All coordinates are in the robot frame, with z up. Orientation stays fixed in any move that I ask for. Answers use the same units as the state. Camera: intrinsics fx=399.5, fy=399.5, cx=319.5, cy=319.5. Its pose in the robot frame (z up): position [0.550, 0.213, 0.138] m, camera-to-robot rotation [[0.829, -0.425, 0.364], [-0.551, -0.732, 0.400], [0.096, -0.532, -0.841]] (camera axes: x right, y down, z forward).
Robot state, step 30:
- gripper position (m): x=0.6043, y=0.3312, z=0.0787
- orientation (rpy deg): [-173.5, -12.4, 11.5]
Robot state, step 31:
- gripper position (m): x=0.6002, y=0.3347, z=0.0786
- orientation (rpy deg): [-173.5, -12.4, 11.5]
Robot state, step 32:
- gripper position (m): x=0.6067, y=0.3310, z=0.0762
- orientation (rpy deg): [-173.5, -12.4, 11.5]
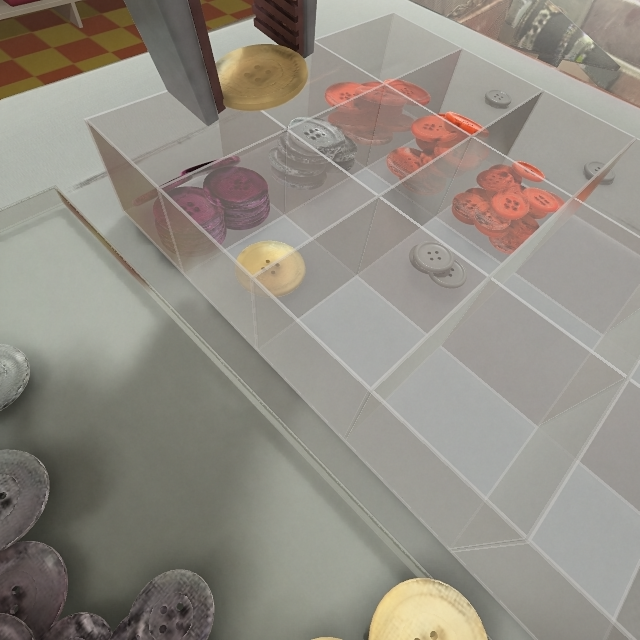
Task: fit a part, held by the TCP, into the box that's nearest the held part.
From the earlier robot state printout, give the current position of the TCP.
x=0.6067, y=0.3310, z=0.0762
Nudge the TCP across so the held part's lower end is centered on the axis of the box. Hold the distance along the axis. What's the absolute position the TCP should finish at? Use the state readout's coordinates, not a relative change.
x=0.6019, y=0.3152, z=0.0762
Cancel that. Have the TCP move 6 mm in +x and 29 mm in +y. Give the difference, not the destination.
x=0.0060, y=0.0290, z=0.0000
